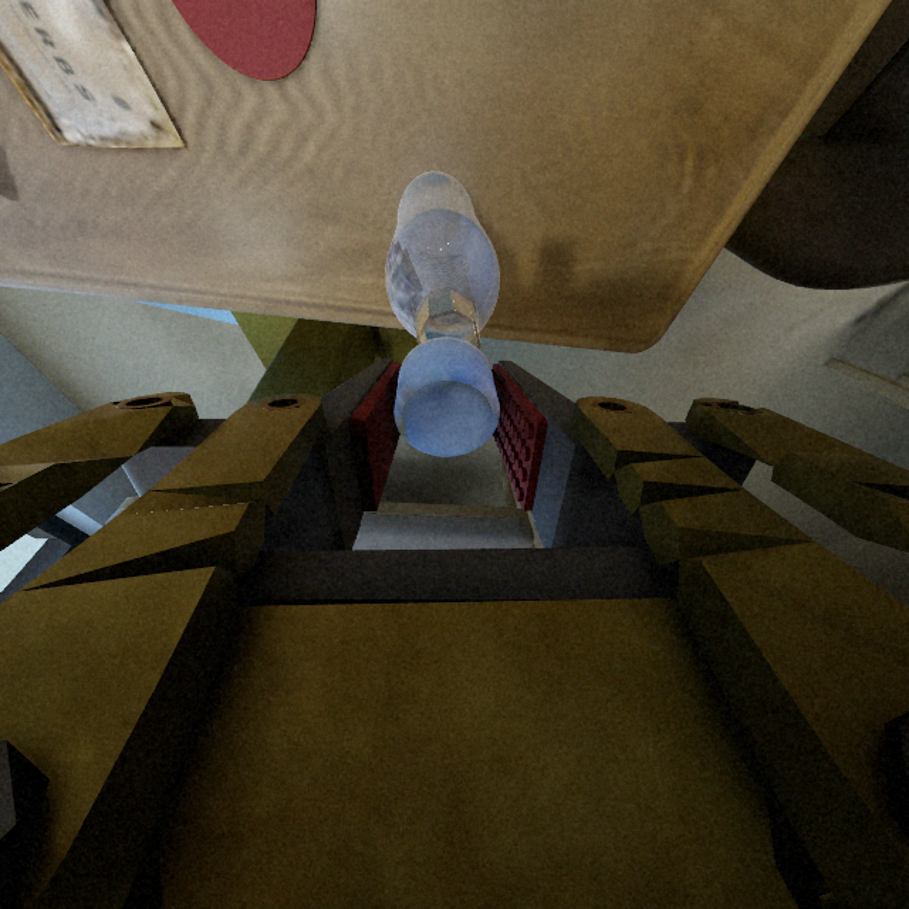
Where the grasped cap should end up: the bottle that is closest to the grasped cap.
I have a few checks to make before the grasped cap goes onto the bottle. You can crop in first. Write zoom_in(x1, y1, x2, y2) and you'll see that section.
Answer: zoom_in(350, 230, 580, 460)
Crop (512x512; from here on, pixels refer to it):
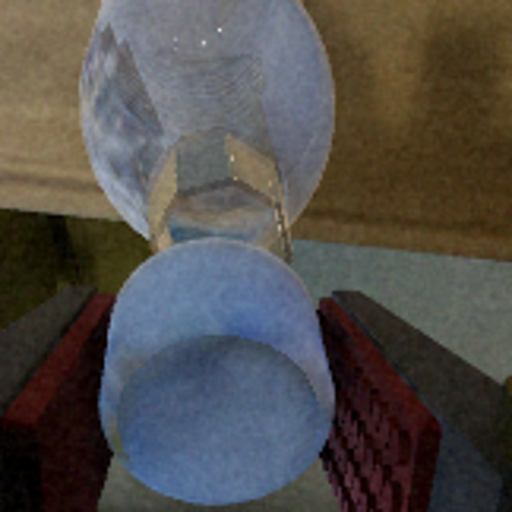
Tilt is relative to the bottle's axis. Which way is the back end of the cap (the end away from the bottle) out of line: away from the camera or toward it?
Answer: Toward it
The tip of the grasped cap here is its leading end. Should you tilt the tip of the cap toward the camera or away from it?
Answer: toward
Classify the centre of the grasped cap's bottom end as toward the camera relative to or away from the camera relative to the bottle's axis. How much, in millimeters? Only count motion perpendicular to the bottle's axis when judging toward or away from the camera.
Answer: 0 mm
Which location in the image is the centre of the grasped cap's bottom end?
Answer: (214, 338)
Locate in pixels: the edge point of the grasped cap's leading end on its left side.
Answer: (112, 345)
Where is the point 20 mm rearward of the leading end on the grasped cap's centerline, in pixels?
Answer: (218, 414)
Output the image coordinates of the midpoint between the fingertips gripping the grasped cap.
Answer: (214, 365)
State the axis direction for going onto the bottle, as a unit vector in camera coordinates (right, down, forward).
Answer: [-0.06, -0.75, 0.66]
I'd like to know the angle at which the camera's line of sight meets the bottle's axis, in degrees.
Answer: 29 degrees
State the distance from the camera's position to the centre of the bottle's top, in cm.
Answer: 12.9 cm
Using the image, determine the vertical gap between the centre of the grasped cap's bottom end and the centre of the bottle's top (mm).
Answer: 27 mm
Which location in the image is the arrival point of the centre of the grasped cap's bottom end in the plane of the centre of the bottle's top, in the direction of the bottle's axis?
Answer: (208, 250)
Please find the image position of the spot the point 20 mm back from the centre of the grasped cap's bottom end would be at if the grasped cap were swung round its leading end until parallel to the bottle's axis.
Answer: (220, 425)
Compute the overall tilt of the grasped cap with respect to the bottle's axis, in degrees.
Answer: 6 degrees
